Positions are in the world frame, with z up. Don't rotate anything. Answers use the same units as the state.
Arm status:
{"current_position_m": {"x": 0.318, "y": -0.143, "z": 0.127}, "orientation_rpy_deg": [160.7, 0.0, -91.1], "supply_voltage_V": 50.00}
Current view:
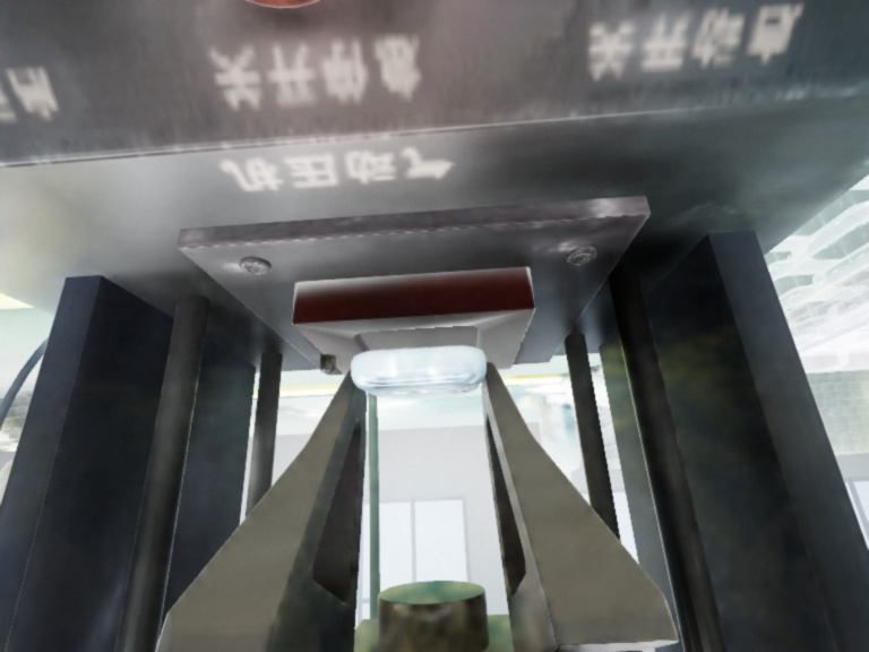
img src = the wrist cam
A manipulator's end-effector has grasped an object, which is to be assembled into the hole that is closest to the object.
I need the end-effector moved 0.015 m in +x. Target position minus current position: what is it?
{"x": 0.015, "y": 0.000, "z": 0.000}
